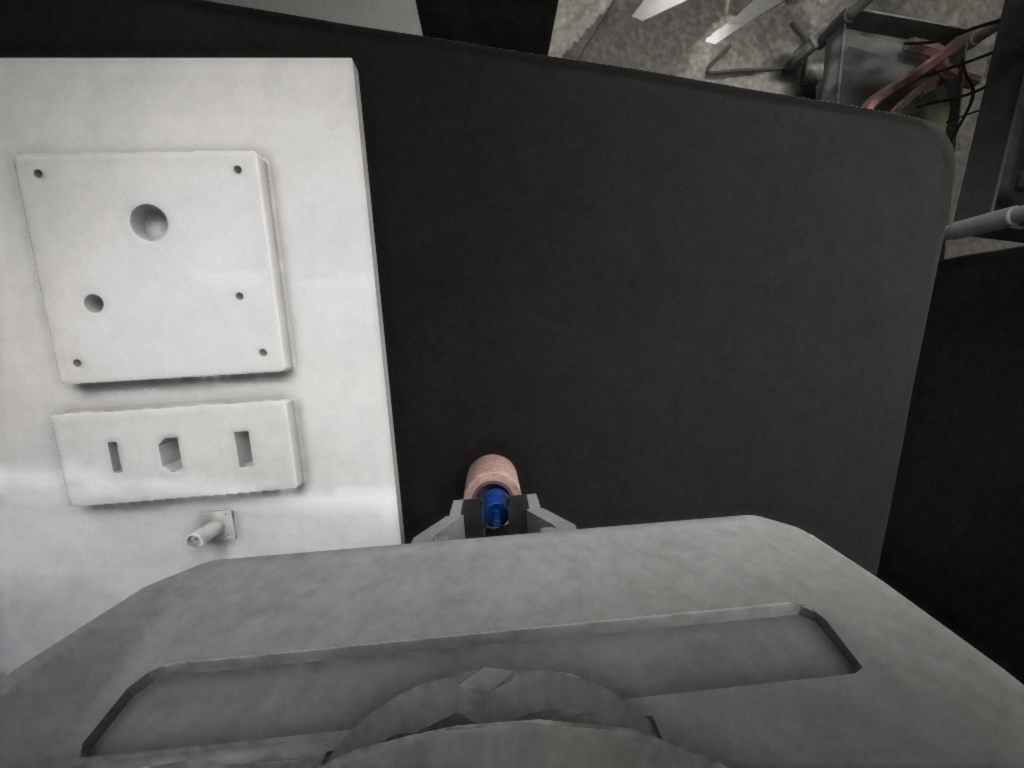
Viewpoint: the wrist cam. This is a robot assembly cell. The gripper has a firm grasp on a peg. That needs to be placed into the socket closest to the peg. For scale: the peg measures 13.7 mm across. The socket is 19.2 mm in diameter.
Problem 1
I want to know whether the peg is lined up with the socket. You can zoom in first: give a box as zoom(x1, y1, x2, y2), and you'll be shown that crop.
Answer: zoom(460, 440, 560, 540)
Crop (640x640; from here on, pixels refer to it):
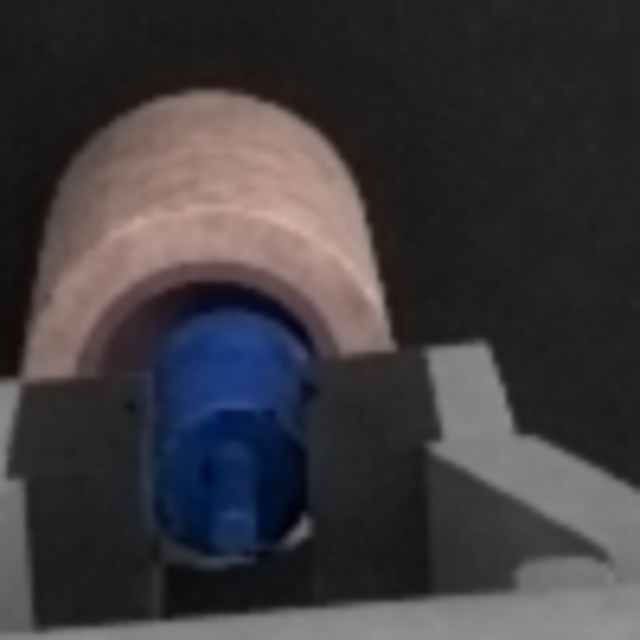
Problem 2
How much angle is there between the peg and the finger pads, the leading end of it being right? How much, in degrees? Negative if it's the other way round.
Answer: 0
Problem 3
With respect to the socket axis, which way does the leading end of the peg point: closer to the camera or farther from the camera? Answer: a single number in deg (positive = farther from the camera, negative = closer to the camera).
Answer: -1
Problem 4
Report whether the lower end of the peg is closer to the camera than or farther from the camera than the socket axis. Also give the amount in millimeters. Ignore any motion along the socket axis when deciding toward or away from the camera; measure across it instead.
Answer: Closer, 2 mm
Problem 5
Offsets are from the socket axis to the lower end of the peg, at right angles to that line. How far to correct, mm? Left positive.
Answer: 2 mm
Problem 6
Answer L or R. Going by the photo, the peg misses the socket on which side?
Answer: R
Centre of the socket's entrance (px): [209, 390]
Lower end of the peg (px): [230, 387]
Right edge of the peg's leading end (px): [313, 382]
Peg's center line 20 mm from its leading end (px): [232, 522]
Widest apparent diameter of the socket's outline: 232 px
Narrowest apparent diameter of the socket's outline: 218 px
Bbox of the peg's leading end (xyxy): [146, 307, 313, 465]
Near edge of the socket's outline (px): [205, 280]
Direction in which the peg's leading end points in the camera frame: [-0.06, -0.13, 0.99]
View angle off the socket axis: 26 degrees
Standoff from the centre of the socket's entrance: 4 mm
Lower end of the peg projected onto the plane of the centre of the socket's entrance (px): [229, 366]
